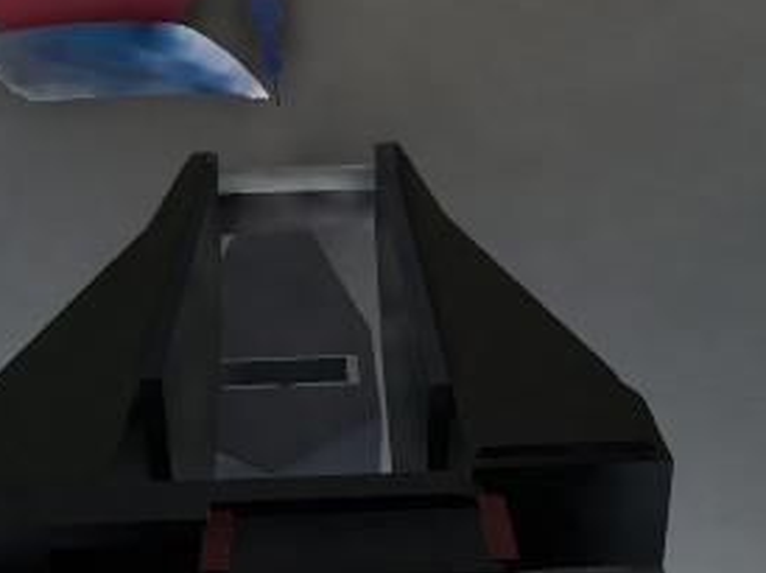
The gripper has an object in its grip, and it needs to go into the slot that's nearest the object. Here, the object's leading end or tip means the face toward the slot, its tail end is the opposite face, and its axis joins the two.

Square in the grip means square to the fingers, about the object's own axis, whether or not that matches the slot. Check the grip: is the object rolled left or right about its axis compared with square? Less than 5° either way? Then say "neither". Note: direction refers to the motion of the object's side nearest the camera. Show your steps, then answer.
Across its leading end, its midline runs from [221, 222] to [380, 217]
Square in the fingers, that would run from [221, 222] to [380, 218]
So it's rolled about 0°
Answer: neither

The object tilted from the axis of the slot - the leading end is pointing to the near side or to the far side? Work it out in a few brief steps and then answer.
If it were straight, the object would be seen about 55° from end-on
It's seen about 41° from end-on
Its tail end leans 55 - 41 = 14° to the near side, so its leading end points to the far side
Answer: far side

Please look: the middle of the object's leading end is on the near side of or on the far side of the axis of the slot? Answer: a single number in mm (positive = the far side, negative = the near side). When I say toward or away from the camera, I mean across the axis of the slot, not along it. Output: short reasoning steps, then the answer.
Leading end at [301, 220], slot at [273, 372]
Gap along the axis ≈ 41.0 mm
Pushed straight in, it lands at [302, 388]
Its miss has a component of 17.4 px to the near side
Scale that way ≈ 3.64 px/mm
Offset = 17.4 / 3.64 = 4.8 mm
Answer: -4.8
